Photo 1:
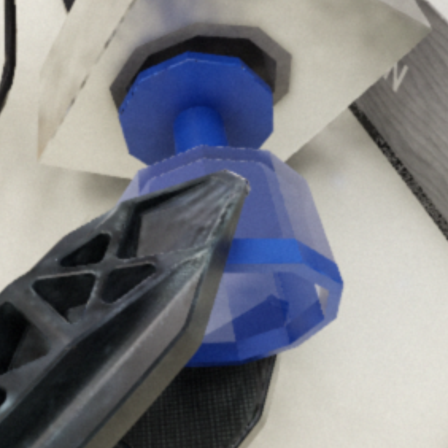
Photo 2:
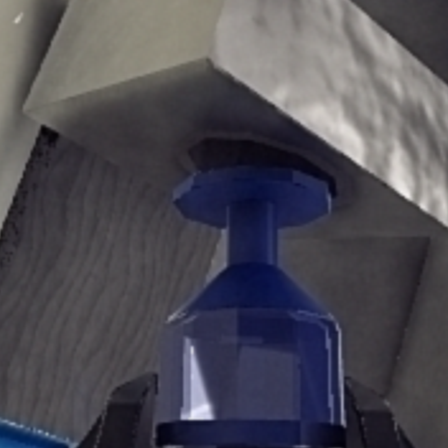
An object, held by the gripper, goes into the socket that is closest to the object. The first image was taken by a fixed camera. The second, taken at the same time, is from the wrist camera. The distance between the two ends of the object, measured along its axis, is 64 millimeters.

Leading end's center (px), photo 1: (197, 116)
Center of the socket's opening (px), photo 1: (203, 90)
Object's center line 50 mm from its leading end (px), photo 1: (221, 266)
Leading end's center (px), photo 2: (252, 193)
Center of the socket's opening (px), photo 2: (262, 173)
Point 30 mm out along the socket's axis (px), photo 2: (234, 275)
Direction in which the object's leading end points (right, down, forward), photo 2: [0.02, -0.88, 0.47]
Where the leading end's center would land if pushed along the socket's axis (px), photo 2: (259, 168)
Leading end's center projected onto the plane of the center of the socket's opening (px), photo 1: (192, 94)
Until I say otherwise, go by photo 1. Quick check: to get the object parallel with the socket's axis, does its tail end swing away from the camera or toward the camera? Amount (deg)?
Away, 14°
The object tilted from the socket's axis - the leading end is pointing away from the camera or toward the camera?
Away
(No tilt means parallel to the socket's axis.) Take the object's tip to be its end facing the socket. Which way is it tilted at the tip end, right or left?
right
